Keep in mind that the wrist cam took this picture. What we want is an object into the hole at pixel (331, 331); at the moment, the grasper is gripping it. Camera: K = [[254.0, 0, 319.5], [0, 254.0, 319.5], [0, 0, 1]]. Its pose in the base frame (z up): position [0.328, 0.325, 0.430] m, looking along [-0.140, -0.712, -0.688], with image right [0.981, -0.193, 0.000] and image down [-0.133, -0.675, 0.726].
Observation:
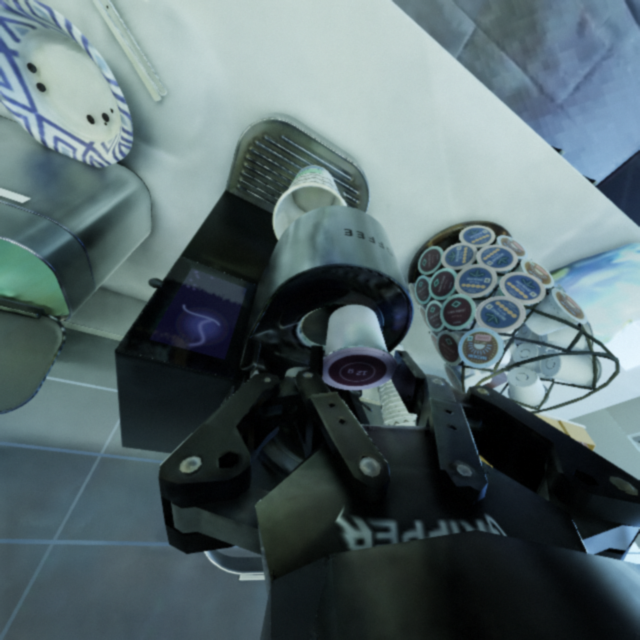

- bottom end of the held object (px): [352, 321]
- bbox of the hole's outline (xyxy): [298, 307, 364, 351]
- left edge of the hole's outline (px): [298, 333]
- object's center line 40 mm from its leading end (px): [356, 366]
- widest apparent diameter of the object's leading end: 49 px
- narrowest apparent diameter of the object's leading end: 33 px
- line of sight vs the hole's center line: 49°
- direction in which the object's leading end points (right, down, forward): [0.02, -0.72, 0.69]
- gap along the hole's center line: 3.8 mm
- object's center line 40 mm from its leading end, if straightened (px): [358, 366]
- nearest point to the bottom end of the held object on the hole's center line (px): [331, 334]
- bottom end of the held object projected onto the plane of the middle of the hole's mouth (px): [352, 318]

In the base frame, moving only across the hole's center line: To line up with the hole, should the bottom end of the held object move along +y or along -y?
-y

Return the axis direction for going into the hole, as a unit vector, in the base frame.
[0.00, 0.00, -1.00]

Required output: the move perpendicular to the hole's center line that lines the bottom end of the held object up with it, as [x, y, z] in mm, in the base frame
[-18.5, -12.2, 0.0]

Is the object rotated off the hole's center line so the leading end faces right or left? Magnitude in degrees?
right, 1°

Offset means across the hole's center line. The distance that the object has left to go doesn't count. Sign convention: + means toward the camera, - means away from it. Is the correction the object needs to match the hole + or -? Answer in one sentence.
The correction is -.

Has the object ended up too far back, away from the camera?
No
